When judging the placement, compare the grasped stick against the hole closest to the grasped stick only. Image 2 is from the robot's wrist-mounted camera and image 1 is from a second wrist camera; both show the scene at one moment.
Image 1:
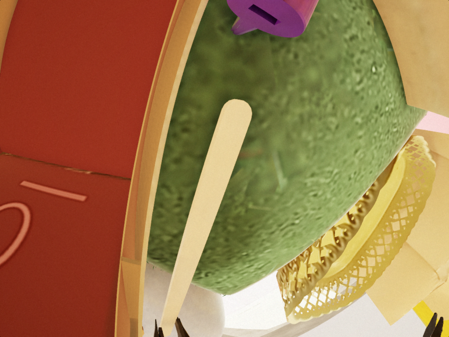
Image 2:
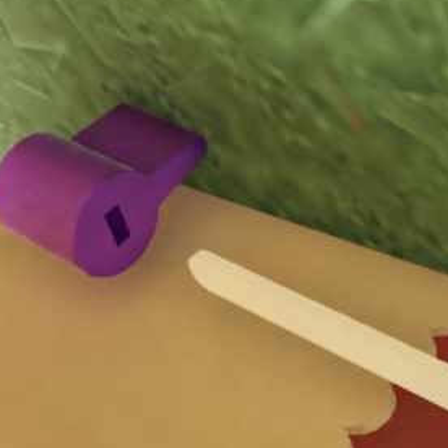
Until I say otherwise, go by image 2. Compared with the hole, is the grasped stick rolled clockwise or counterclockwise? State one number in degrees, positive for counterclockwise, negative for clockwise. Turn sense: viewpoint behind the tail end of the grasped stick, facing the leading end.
-3
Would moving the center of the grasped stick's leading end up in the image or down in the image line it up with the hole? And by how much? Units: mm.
Down, 0.1 mm
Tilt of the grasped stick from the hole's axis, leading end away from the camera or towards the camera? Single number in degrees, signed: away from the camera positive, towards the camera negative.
+7
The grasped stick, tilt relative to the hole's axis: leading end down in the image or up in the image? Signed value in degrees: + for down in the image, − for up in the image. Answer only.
+1
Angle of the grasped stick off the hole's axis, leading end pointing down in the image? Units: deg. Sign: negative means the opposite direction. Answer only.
+1
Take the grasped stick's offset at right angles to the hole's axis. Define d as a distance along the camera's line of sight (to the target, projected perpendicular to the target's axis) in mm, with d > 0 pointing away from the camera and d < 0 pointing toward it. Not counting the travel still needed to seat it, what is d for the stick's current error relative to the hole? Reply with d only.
-3.6
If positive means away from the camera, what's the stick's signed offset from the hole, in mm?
-3.6 mm
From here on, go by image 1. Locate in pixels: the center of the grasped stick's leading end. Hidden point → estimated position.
[241, 100]
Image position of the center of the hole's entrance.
[264, 14]
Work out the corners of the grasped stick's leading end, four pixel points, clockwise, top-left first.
[228, 95], [232, 96], [254, 104], [249, 103]
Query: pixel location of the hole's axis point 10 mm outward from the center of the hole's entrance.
[244, 52]
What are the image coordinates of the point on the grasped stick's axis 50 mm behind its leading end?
[182, 275]
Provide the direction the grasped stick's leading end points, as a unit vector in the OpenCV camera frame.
[0.31, -0.90, -0.30]
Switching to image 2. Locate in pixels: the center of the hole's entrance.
[117, 225]
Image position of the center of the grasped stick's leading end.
[194, 264]
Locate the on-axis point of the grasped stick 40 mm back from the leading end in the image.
[410, 369]
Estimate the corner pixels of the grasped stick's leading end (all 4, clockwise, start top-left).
[184, 254], [194, 246], [203, 273], [194, 281]
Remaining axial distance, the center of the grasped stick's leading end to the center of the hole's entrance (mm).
19.3 mm
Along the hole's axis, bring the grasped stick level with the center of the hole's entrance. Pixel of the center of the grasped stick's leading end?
[103, 217]
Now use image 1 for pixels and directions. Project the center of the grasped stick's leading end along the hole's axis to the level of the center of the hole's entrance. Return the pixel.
[280, 21]
